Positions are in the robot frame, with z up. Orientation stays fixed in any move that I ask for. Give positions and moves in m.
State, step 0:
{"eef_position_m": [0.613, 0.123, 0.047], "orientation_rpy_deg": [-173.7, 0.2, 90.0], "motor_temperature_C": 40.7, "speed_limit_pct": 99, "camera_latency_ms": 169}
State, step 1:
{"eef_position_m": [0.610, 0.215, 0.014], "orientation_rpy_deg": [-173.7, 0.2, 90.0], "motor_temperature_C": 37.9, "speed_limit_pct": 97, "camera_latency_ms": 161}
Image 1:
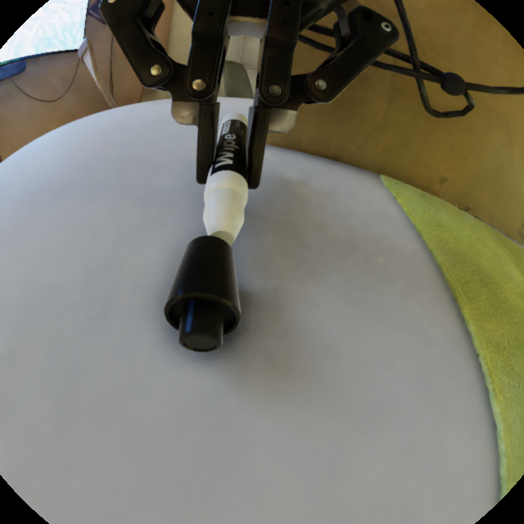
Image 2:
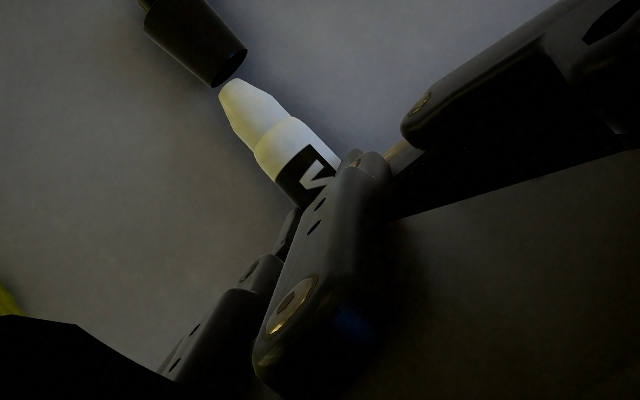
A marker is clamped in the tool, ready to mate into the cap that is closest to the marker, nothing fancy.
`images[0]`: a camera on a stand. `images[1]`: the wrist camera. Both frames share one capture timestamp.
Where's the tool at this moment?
[0.610, 0.215, 0.014]
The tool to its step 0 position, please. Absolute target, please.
[0.613, 0.123, 0.047]
